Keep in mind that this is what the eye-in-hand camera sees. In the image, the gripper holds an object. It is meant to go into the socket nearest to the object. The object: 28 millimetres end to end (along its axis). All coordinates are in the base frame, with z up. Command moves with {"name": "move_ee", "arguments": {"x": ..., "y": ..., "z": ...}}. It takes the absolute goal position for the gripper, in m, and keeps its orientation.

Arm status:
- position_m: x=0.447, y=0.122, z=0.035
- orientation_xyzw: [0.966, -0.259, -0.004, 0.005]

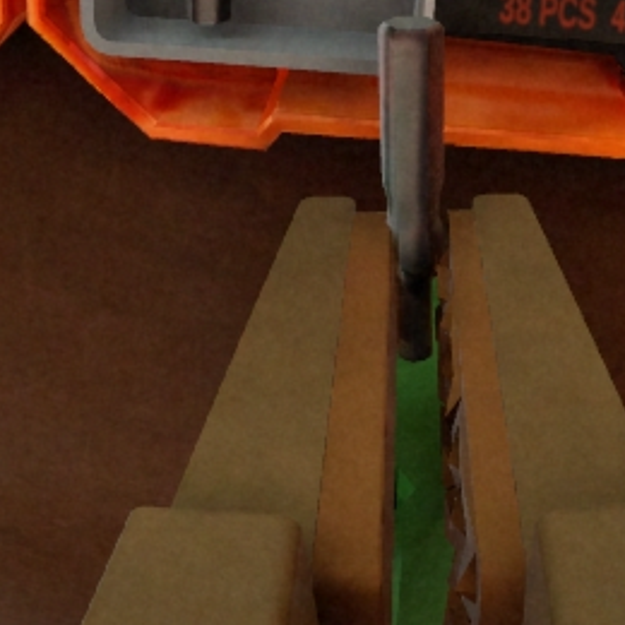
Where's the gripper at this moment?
x=0.447, y=0.122, z=0.035

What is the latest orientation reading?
[0.966, -0.259, -0.004, 0.005]
